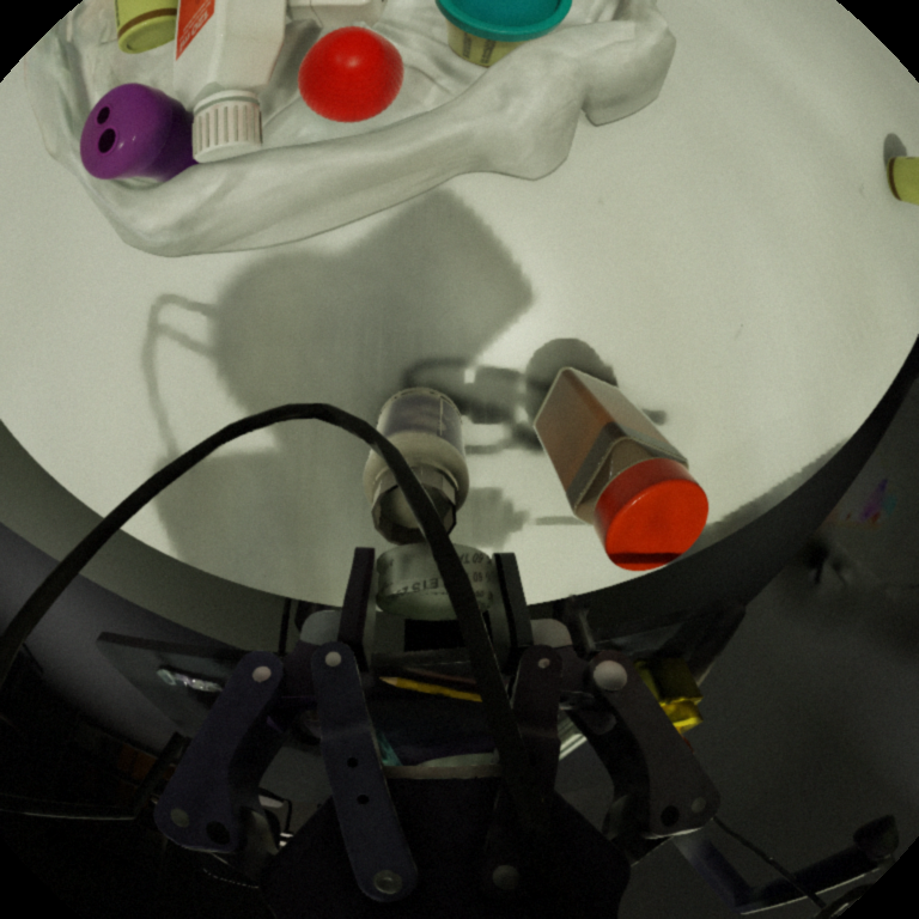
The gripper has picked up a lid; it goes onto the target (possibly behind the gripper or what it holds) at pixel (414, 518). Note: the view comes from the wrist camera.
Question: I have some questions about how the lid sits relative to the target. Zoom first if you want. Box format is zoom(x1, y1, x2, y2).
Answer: zoom(350, 410, 560, 620)
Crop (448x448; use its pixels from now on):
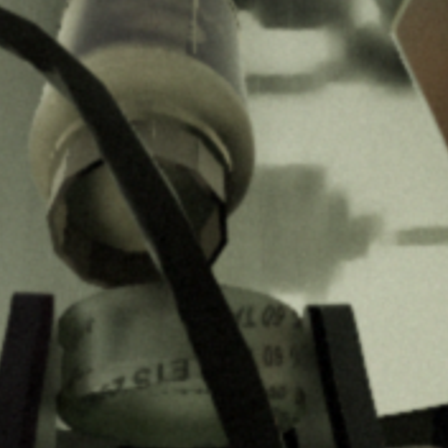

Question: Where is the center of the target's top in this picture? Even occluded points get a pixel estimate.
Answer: (137,230)

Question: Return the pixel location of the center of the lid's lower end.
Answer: (180,332)

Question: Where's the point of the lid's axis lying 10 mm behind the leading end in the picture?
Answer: (180,391)

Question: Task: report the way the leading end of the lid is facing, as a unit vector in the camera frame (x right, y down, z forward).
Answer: [-0.03, -0.81, 0.59]

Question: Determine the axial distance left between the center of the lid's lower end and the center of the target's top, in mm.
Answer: 25.3

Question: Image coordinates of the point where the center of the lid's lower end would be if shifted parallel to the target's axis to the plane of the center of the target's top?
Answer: (179,232)

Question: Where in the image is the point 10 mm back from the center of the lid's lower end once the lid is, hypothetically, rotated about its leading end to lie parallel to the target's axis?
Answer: (180,379)

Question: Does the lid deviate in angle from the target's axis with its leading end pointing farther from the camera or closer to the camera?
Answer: closer

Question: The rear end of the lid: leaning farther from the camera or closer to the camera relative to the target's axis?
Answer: farther

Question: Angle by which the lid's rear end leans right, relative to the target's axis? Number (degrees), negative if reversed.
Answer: +1

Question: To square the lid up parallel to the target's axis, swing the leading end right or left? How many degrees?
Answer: 1° right
